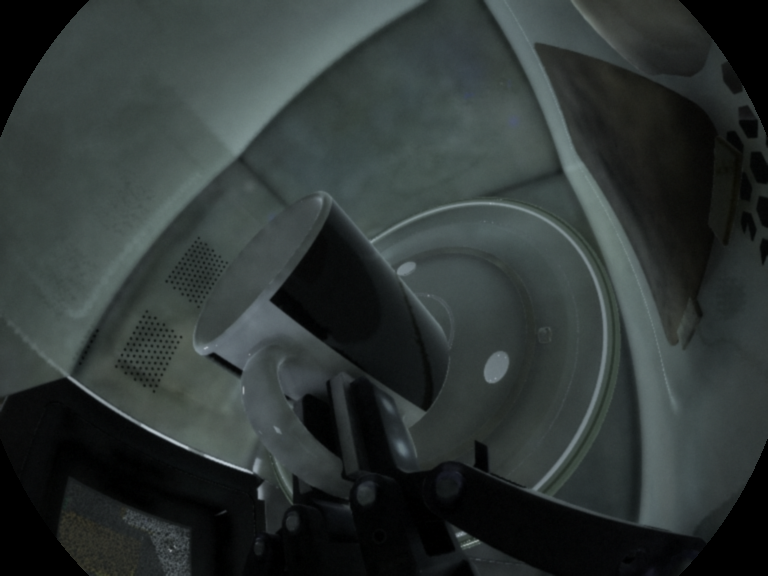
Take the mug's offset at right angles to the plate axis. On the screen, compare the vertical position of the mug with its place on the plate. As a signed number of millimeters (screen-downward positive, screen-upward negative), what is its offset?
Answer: +20.6 mm
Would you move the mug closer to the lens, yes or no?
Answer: No
